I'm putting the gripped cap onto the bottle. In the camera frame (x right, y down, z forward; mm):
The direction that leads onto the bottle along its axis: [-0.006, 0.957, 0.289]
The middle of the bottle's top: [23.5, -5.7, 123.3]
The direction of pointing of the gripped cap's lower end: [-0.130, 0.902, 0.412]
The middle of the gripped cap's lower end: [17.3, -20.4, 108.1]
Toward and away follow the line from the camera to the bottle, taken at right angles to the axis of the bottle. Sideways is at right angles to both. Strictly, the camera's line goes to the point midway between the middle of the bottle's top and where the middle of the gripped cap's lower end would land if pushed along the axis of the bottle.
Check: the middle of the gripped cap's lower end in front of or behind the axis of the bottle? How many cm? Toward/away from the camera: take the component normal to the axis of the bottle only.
In front, 1.12 cm
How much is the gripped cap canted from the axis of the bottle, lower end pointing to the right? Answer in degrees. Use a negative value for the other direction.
-8
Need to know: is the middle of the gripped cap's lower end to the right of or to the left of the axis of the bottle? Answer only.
Left
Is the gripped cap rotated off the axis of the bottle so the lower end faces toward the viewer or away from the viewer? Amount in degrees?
Away, 6°
